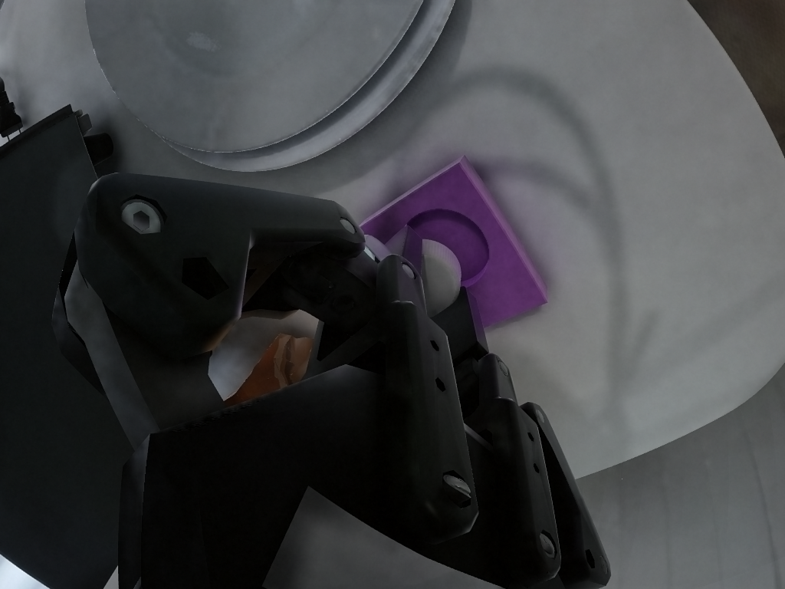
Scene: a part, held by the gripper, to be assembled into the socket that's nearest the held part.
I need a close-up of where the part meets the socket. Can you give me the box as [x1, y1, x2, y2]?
[310, 130, 550, 370]
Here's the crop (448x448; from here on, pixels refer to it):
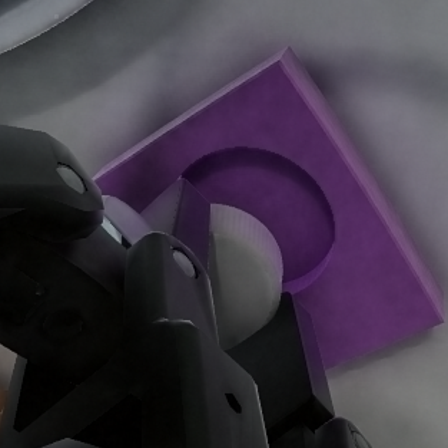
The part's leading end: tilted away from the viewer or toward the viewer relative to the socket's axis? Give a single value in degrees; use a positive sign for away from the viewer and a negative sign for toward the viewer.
5
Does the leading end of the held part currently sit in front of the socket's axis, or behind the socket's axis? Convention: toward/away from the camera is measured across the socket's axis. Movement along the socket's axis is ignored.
behind
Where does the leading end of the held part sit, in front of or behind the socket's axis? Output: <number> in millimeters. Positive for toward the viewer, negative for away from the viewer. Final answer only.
-9
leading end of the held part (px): (210, 268)
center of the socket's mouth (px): (249, 227)
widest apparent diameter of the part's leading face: 144 px
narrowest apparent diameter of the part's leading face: 123 px
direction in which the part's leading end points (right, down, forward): [0.11, -0.56, 0.82]
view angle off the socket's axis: 30 degrees
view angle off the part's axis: 31 degrees
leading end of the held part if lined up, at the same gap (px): (244, 239)
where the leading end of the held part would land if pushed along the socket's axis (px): (216, 256)
